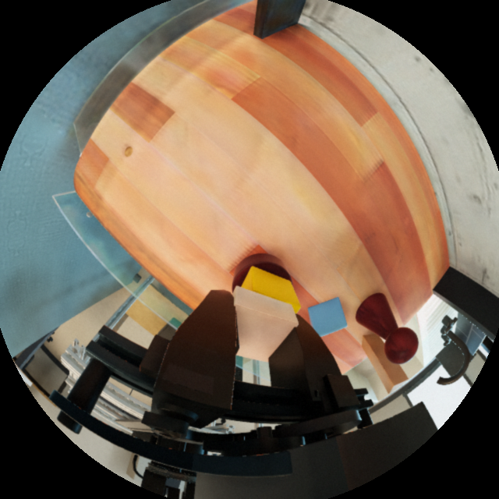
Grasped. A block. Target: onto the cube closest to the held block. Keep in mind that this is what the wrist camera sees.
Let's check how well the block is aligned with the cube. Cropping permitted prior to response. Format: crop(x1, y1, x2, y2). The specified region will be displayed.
crop(180, 230, 330, 380)
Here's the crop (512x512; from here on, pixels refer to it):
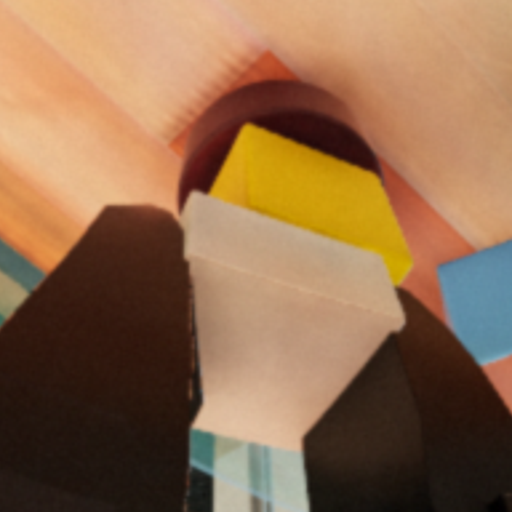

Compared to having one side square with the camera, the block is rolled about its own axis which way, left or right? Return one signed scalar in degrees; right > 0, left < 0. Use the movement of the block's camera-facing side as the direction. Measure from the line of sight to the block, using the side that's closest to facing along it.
+27

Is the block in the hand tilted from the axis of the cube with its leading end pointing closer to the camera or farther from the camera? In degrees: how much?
1° farther

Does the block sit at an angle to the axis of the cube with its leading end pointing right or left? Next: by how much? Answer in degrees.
1° left

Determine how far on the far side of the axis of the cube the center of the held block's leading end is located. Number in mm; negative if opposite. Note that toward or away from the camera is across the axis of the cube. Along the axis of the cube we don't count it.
-6.1
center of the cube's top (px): (293, 304)
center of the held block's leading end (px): (248, 299)
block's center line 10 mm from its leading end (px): (251, 348)
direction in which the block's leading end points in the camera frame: [-0.02, -0.31, 0.95]
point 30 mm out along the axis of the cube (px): (313, 464)

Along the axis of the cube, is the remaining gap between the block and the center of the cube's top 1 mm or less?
no
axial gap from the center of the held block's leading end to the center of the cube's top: 5.1 mm
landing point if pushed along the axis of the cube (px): (247, 277)
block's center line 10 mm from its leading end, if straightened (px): (250, 349)
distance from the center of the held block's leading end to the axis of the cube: 9.0 mm
